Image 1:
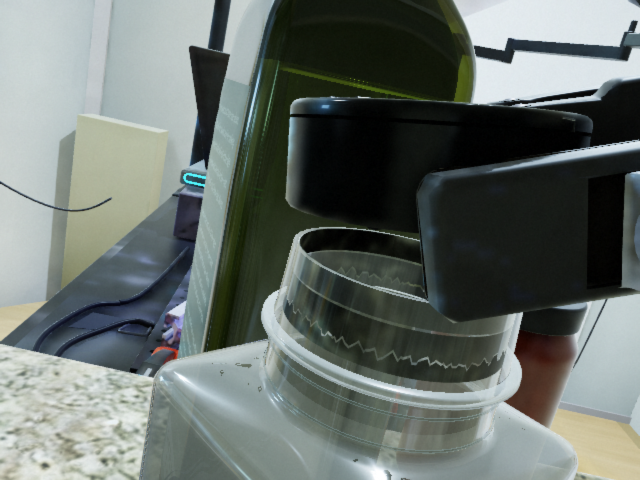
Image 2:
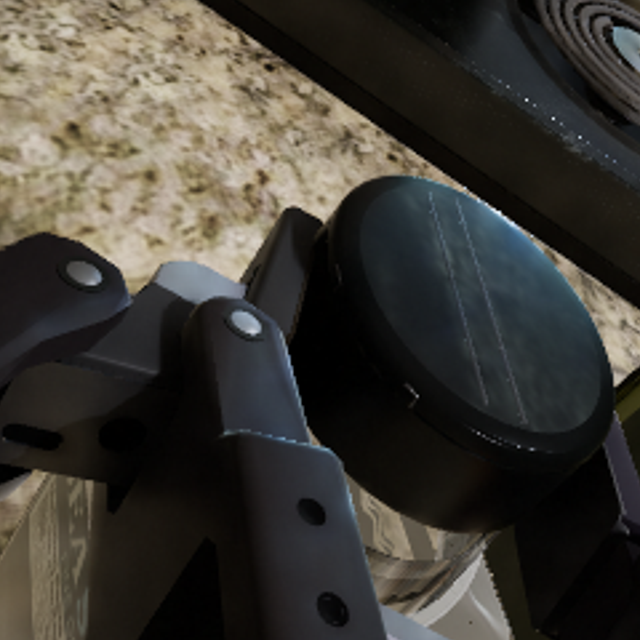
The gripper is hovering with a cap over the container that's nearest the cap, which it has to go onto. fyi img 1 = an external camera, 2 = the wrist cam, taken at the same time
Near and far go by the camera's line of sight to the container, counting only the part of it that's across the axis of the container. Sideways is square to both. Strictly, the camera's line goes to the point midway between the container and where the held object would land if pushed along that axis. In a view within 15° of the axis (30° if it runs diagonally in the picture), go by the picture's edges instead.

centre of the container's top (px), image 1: (407, 260)
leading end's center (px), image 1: (424, 209)
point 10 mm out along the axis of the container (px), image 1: (420, 214)
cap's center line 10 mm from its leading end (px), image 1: (429, 158)
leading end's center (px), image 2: (416, 370)
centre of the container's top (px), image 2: (400, 417)
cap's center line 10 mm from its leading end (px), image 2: (450, 333)
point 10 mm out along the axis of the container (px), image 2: (428, 387)
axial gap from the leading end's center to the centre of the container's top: 11.6 mm
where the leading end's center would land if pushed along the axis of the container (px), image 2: (384, 405)
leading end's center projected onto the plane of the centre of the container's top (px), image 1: (409, 264)
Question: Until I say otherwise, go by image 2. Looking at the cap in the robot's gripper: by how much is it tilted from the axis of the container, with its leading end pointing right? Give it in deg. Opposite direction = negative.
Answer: -1
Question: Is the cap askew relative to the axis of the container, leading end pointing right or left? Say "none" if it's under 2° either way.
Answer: none
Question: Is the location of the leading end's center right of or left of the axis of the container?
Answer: left
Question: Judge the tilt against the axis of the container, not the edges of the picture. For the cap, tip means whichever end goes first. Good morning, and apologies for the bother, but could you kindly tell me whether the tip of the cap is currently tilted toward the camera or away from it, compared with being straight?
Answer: Toward
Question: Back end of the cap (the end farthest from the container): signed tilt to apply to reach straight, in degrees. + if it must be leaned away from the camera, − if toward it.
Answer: -9°
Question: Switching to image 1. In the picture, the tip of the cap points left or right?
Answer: right
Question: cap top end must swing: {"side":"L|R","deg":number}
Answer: {"side":"R","deg":9}
